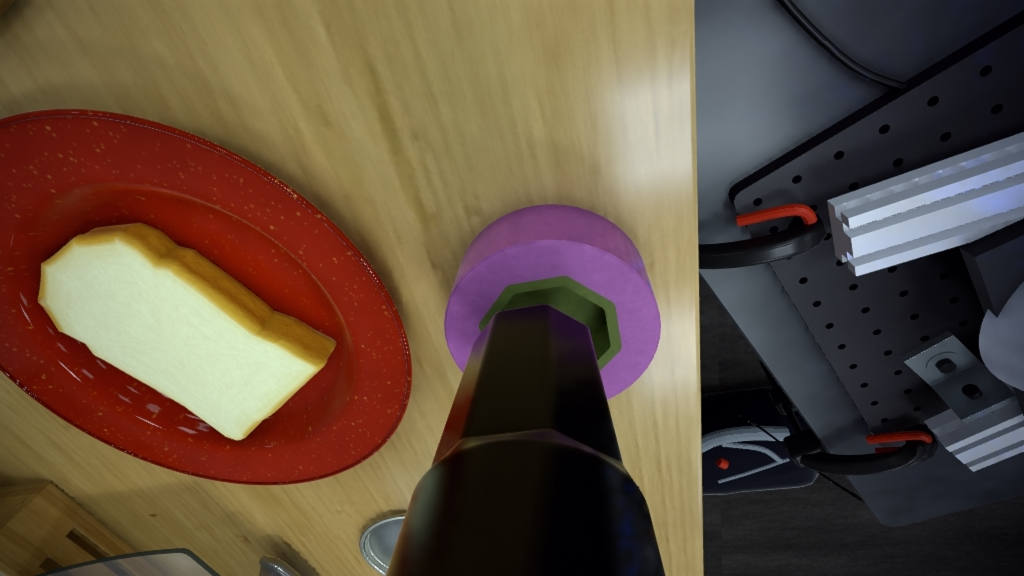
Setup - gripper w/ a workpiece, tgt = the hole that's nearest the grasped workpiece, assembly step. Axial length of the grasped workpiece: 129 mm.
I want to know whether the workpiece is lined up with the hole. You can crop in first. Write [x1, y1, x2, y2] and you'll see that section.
[270, 16, 830, 576]
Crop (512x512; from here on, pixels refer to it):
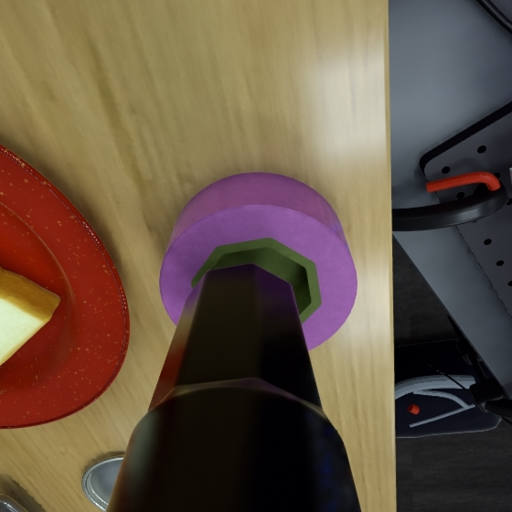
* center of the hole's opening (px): [256, 293]
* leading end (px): [241, 308]
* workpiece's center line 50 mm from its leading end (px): [238, 394]
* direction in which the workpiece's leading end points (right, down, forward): [0.07, -0.54, 0.84]
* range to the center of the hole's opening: 22.6 cm
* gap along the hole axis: 20.6 mm
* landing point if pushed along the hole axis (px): [243, 281]
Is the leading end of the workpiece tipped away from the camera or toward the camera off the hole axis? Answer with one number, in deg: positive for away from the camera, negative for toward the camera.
0
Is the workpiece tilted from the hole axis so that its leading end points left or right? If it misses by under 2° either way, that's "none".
none
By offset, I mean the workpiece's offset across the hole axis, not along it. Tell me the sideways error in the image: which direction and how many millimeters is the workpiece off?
Left, 7.0 mm
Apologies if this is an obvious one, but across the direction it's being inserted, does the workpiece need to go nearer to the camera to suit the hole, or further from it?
further
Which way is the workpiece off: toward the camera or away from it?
Toward the camera, 7.2 mm.
